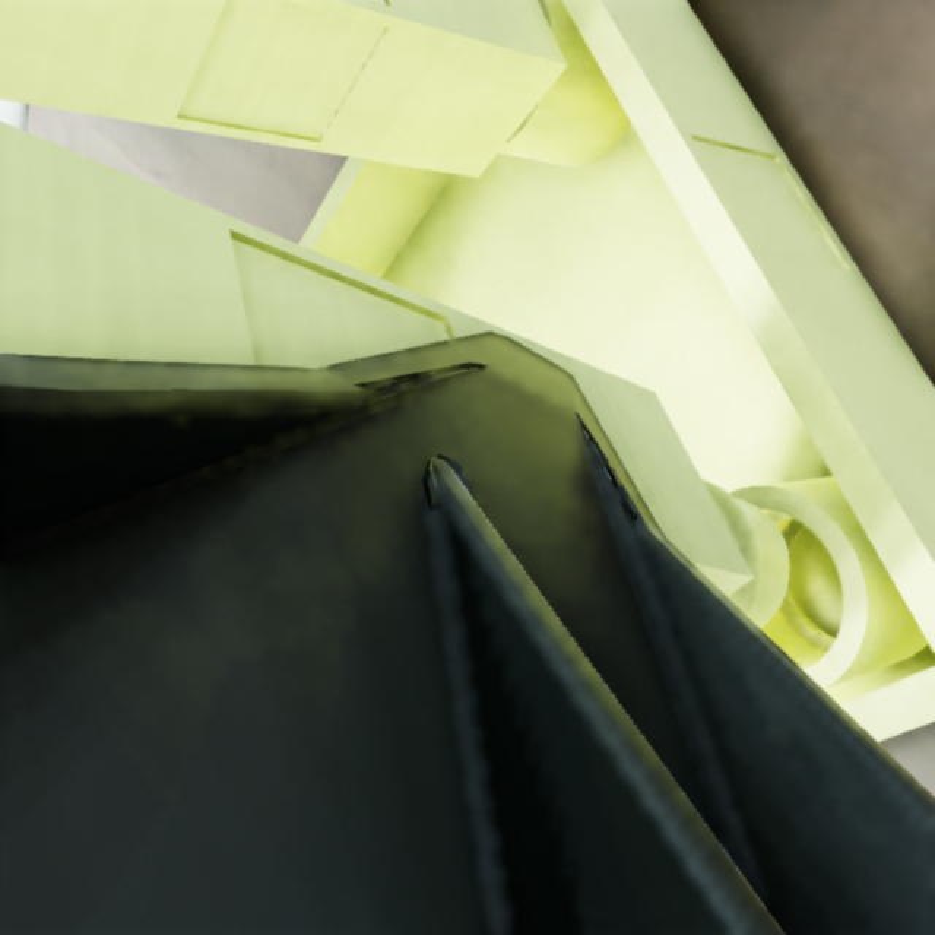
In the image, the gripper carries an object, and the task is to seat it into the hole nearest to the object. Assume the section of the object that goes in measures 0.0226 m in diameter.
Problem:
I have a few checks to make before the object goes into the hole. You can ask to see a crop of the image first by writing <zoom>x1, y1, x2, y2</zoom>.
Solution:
<zoom>525, 290, 935, 700</zoom>
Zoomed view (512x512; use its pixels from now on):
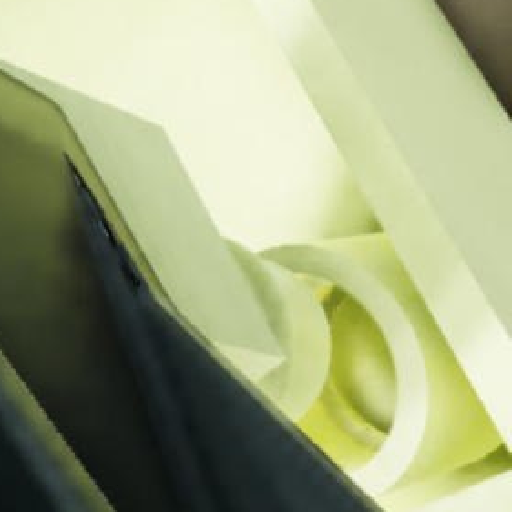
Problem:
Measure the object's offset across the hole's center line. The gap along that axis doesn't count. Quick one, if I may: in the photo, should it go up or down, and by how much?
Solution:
Down, 4.1 mm
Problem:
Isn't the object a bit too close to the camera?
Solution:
No
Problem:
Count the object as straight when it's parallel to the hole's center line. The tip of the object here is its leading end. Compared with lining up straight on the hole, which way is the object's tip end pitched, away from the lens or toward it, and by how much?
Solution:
Away from the lens, 6°
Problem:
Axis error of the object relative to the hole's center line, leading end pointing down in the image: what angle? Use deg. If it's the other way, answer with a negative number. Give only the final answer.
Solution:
15
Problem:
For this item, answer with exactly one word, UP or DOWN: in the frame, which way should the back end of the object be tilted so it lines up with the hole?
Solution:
DOWN
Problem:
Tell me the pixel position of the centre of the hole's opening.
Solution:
(302, 376)
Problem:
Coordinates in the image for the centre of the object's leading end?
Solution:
(257, 351)
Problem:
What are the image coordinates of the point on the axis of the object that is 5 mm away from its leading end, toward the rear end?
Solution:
(232, 345)
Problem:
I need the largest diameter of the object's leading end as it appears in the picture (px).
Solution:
174 px
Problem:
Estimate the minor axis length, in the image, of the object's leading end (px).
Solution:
145 px
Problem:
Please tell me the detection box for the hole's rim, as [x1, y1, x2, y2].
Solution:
[218, 273, 398, 478]
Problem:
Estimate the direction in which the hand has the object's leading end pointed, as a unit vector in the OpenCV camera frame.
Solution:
[0.76, 0.21, 0.62]
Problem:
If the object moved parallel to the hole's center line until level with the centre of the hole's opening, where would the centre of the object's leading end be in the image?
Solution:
(284, 345)
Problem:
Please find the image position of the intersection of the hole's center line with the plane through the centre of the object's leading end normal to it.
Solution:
(275, 383)
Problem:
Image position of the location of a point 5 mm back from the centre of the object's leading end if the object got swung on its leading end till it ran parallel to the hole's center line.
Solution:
(231, 356)
